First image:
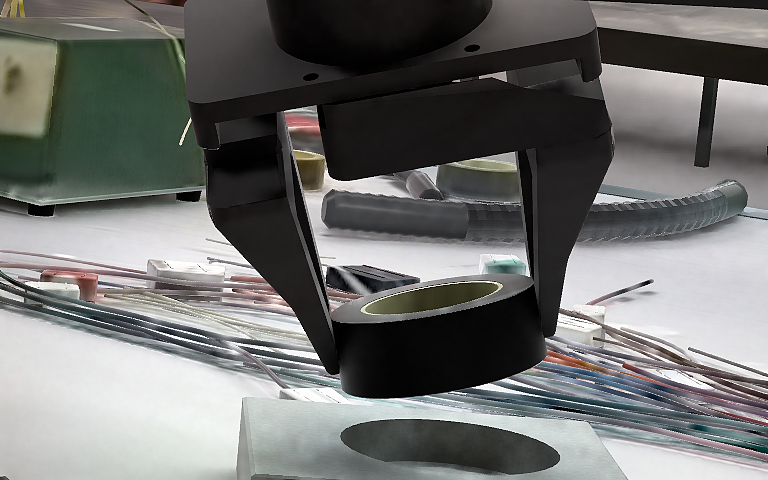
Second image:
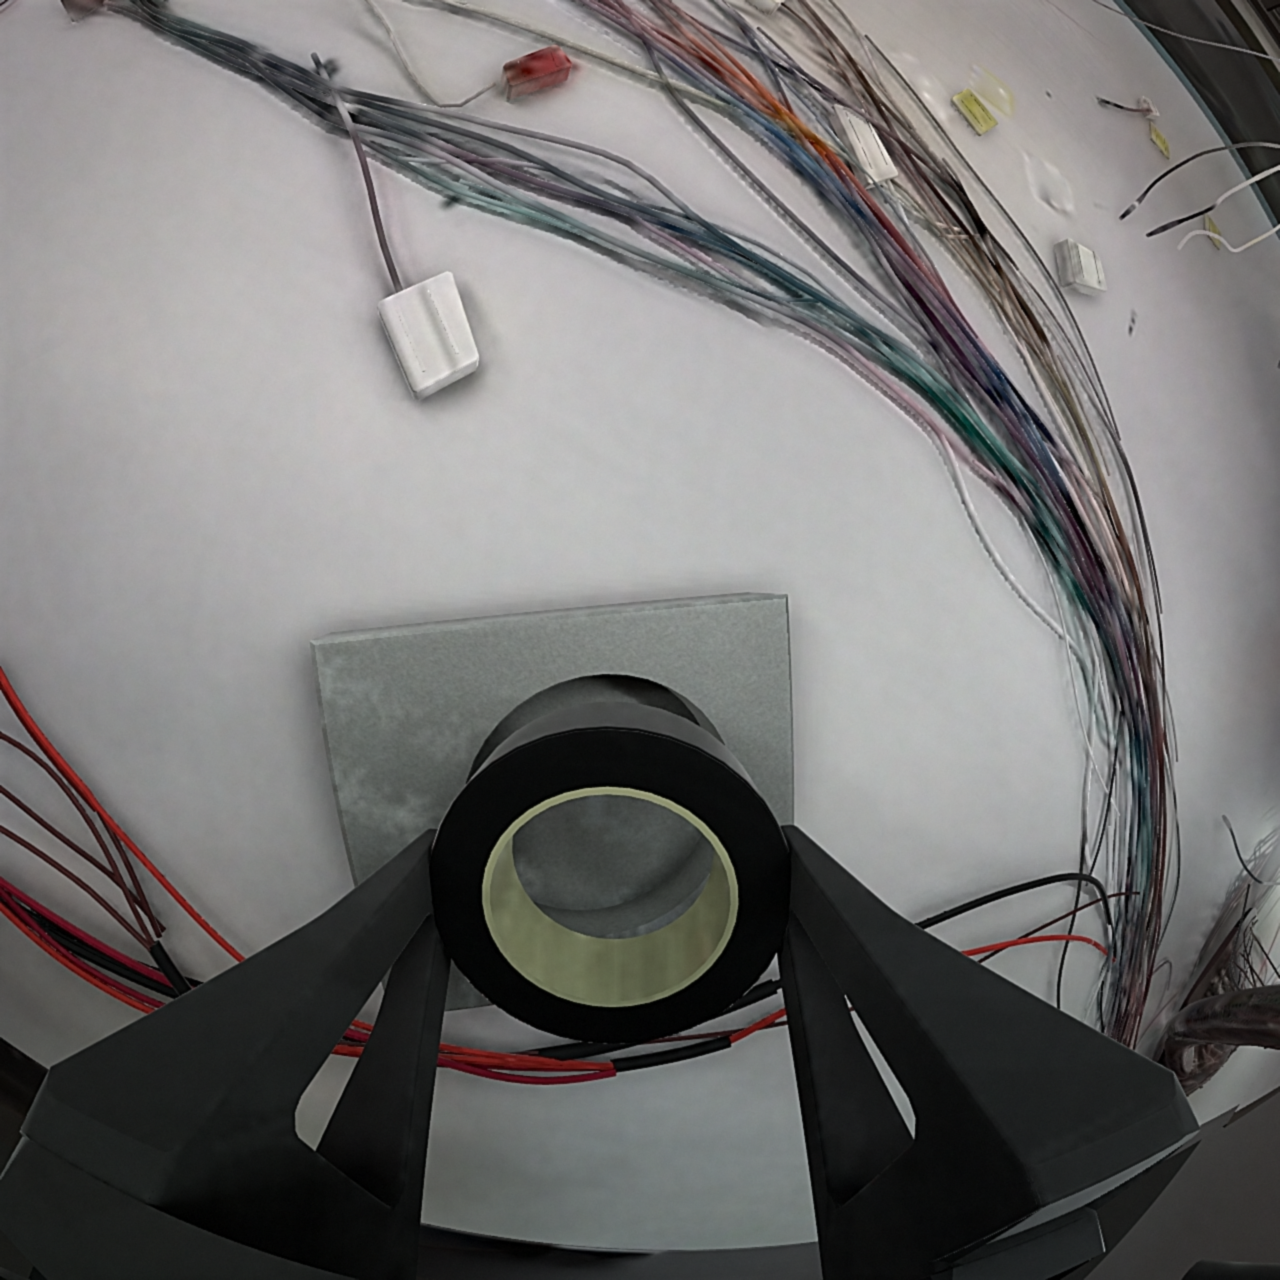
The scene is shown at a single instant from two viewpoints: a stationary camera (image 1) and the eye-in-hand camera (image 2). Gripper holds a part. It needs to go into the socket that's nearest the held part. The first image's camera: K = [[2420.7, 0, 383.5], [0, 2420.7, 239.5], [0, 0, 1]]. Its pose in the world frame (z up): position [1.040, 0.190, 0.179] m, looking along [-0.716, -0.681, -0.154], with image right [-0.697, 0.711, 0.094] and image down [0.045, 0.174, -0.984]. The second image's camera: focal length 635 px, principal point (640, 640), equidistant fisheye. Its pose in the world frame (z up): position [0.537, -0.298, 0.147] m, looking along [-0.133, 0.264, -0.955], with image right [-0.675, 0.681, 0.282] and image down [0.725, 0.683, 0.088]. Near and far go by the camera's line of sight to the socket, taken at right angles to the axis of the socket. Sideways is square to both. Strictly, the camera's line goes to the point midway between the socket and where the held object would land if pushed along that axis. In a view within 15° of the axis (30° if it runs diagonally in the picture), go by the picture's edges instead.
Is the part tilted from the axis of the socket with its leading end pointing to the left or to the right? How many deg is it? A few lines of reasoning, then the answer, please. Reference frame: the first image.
Leading end at (444, 371)
20 mm back along its center line: (432, 300)
If it were straight, that would be at (451, 300)
The difference has a component of 19.4 px to the left
At about 3.66 px/mm, that's 19.4 / 3.66 = 5.3 mm
Its tail end leans asin(5.3 / 20) = 15° that way, so its leading end points to the right
Final answer: Right, 15°
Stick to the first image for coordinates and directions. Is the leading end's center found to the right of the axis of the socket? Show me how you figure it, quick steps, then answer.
Leading end at (444, 371), socket at (450, 445)
Gap along the axis ≈ 20.7 mm
Pushed straight in, it lands at (437, 444)
Its miss has a component of 13.0 px to the left
Scale that way ≈ 3.62 px/mm
Offset = 13.0 / 3.62 = 3.6 mm
Final answer: No
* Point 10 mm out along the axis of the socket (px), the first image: (453, 410)
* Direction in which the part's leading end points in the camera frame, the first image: [0.17, 0.97, 0.14]
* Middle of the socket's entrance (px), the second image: (605, 814)
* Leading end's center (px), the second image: (612, 853)
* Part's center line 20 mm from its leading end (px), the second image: (609, 904)
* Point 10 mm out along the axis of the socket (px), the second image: (617, 831)
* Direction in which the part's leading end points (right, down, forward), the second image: [-0.02, -0.08, 1.00]
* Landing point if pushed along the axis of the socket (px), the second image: (589, 814)
